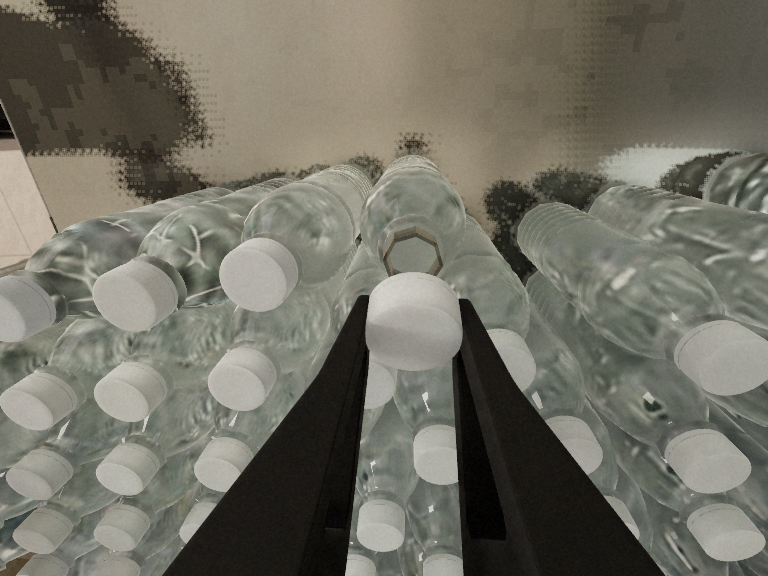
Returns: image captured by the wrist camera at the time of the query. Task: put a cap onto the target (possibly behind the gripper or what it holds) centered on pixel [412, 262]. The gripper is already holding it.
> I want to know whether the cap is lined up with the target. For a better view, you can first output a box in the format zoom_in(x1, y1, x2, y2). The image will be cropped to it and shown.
zoom_in(300, 170, 480, 350)
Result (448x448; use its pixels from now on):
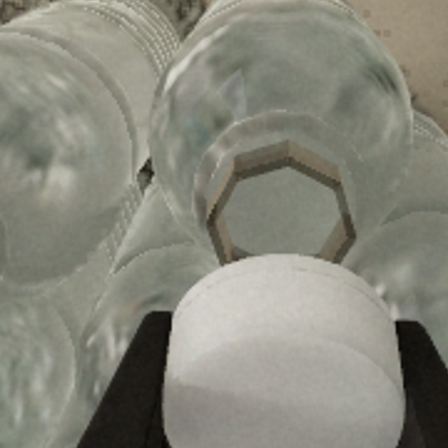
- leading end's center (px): x=281, y=342
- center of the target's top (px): x=280, y=230
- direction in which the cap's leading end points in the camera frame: [0.06, -0.62, 0.78]
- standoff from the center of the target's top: 27.1 mm
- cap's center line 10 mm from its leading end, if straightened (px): x=281, y=383
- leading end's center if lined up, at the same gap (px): x=281, y=305
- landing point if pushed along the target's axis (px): x=280, y=261
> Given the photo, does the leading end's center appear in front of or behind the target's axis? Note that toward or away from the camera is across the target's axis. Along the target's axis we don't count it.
behind
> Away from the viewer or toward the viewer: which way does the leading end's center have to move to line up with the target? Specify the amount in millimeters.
toward, 5.3 mm
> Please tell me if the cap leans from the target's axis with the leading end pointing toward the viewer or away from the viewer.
toward
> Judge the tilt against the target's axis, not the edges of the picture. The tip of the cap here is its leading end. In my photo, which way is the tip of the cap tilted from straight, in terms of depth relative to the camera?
Toward the camera
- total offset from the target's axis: 5.3 mm
